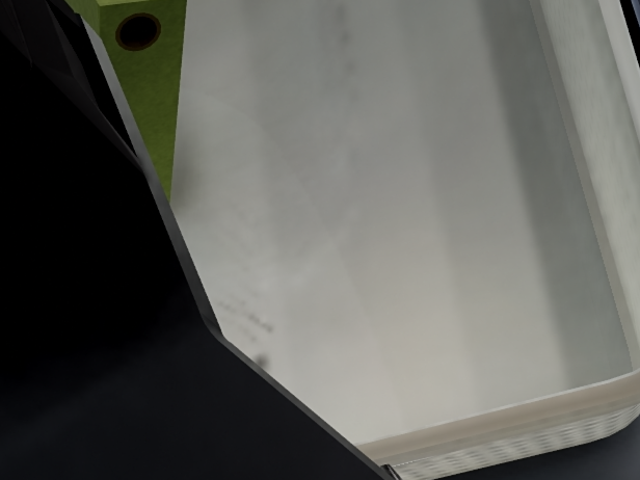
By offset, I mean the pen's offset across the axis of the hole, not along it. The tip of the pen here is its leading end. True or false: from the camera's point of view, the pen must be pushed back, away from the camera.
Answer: False
